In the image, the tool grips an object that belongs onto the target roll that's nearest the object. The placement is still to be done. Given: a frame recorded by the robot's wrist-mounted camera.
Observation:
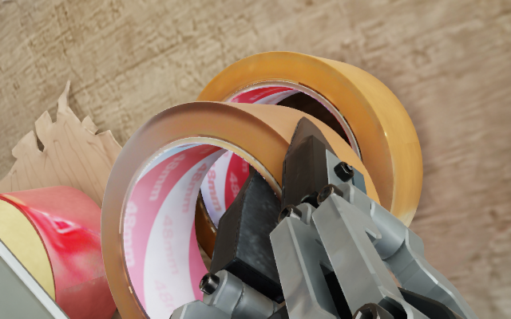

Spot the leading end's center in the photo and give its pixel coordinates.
[265, 229]
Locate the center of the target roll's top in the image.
[271, 176]
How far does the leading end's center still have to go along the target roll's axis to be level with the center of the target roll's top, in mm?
3.8 mm
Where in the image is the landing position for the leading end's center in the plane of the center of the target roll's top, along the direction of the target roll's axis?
[269, 228]
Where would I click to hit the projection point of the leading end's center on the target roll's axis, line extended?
[266, 177]
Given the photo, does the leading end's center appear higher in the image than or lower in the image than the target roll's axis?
Lower
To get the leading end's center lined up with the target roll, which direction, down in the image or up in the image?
Up
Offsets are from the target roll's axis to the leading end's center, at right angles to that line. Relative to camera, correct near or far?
Near
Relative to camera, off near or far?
Far
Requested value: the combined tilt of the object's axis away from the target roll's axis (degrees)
1.2°
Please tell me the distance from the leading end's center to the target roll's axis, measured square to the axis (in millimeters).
22.0 mm
